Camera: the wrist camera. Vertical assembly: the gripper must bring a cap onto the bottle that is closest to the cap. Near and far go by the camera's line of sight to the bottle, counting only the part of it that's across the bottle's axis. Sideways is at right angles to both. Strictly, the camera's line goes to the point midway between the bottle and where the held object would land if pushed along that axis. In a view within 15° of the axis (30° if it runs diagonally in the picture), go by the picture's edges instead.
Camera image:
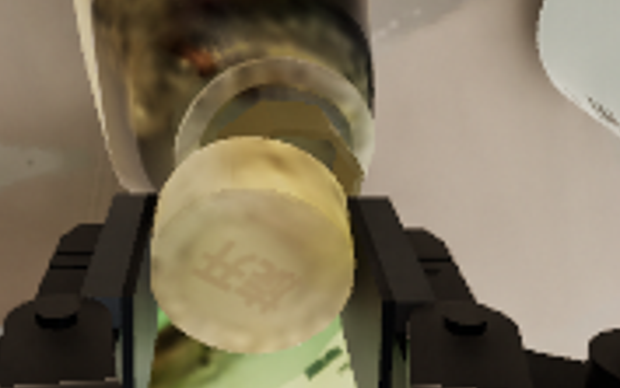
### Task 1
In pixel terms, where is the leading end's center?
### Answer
[251, 217]
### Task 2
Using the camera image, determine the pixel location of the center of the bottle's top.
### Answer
[291, 193]
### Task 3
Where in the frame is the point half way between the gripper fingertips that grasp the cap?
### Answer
[251, 270]
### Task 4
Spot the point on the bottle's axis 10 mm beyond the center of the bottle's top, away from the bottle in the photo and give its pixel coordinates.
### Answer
[307, 227]
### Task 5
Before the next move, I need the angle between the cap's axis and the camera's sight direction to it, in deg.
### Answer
33
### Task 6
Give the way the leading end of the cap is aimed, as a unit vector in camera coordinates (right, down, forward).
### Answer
[-0.01, -0.36, 0.93]
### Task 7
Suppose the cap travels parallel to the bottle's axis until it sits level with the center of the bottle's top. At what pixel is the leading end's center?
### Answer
[244, 198]
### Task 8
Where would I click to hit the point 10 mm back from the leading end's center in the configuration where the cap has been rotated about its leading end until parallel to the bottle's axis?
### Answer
[264, 254]
